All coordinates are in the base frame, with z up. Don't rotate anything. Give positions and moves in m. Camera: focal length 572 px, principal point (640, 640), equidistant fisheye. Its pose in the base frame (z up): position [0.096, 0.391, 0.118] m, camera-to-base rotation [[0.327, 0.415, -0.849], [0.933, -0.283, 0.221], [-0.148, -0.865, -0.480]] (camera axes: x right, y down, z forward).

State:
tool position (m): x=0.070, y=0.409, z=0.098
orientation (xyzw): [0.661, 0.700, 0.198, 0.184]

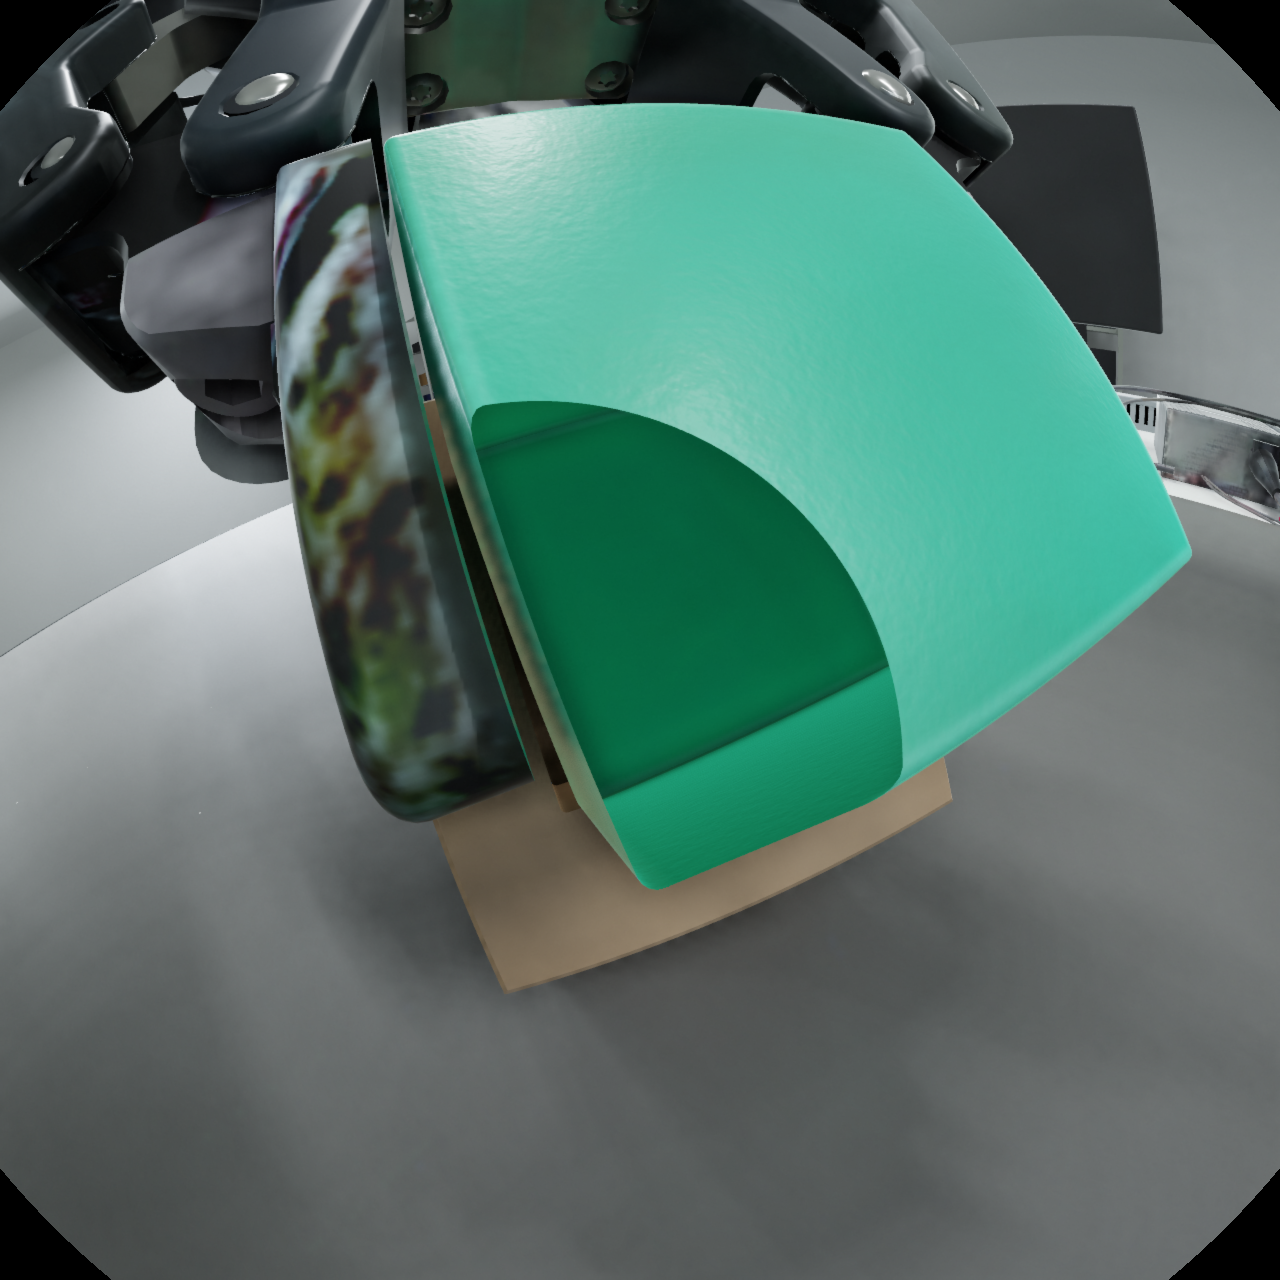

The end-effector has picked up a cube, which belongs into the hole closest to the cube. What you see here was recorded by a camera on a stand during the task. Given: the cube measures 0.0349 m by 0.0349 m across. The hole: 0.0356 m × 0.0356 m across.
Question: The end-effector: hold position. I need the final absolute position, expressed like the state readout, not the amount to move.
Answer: x=0.070, y=0.409, z=0.098
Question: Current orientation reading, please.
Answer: [0.661, 0.700, 0.198, 0.184]
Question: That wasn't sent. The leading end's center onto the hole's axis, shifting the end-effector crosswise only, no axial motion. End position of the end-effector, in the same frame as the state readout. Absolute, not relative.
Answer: x=0.071, y=0.409, z=0.096
